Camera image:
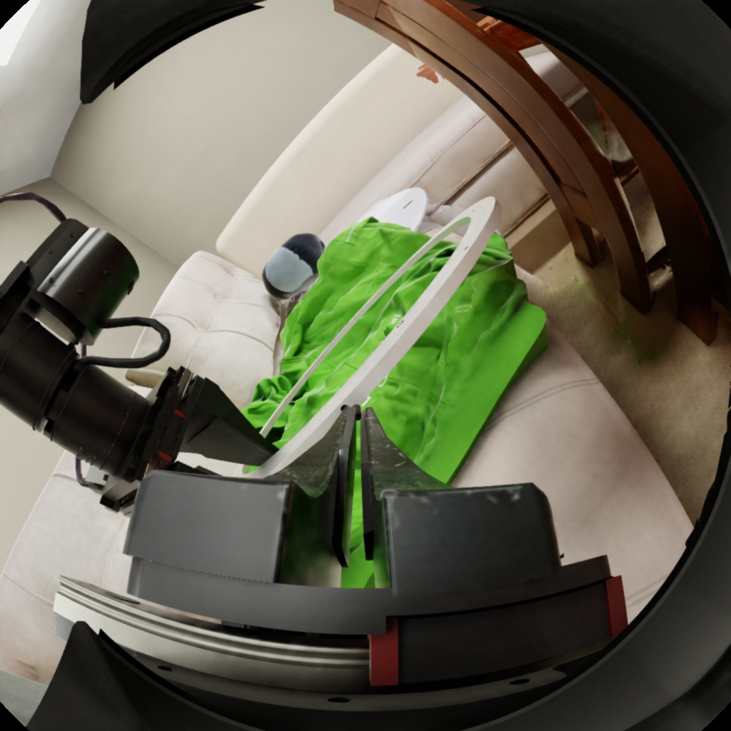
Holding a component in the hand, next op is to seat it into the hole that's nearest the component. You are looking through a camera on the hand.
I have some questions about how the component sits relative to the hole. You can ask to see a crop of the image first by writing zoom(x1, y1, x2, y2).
zoom(300, 350, 400, 450)
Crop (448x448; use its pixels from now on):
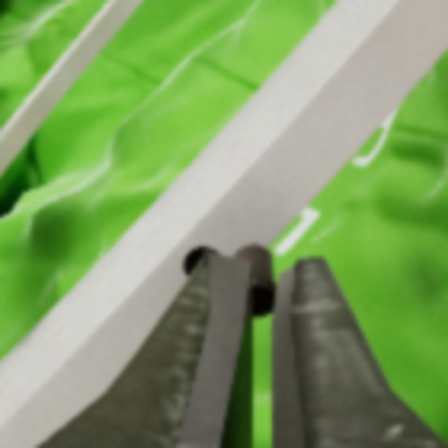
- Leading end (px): [253, 260]
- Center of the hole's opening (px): [204, 265]
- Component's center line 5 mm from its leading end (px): [254, 290]
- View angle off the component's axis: 37°
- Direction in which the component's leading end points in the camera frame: [-0.05, -0.49, 0.87]
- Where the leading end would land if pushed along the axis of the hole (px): [253, 242]
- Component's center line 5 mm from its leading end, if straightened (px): [253, 278]
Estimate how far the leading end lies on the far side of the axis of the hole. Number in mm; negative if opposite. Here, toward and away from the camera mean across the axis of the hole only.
-2.9
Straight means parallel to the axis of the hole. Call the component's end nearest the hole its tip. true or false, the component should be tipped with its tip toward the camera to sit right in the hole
false
